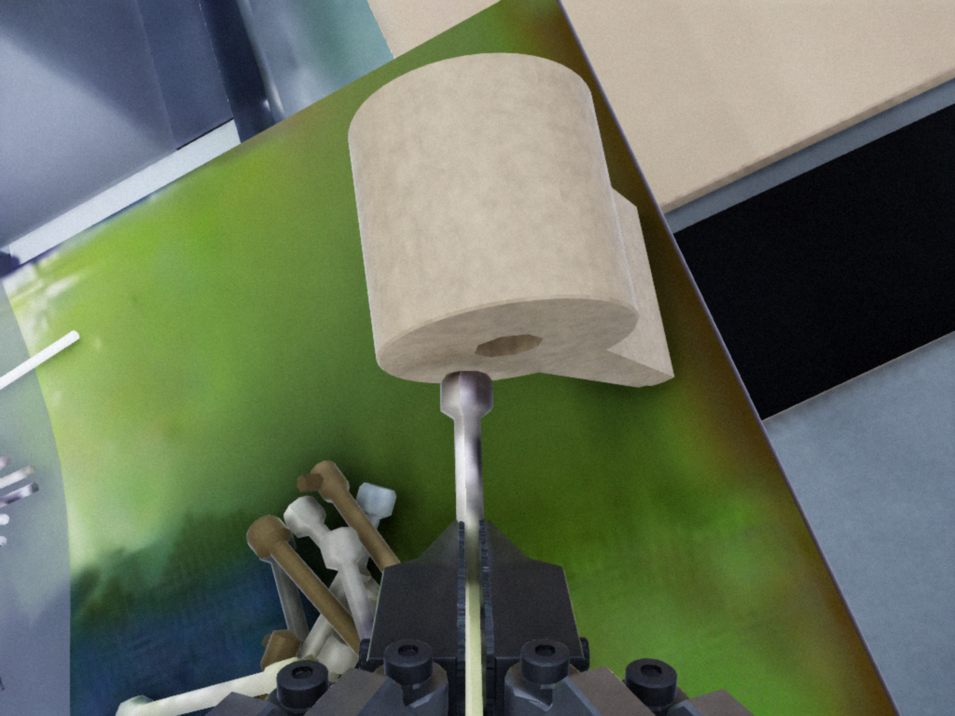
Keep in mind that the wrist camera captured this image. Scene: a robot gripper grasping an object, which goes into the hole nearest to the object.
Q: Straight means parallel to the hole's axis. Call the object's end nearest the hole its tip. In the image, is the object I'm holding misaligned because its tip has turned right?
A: Yes
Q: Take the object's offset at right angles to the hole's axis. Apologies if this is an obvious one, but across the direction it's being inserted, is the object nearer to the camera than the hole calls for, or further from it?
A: nearer
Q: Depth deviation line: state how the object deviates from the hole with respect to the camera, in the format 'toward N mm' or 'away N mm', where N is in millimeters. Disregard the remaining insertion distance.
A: toward 2.5 mm
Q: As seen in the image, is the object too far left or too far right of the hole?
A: Too far left
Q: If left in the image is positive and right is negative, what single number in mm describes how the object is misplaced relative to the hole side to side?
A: +9.8 mm
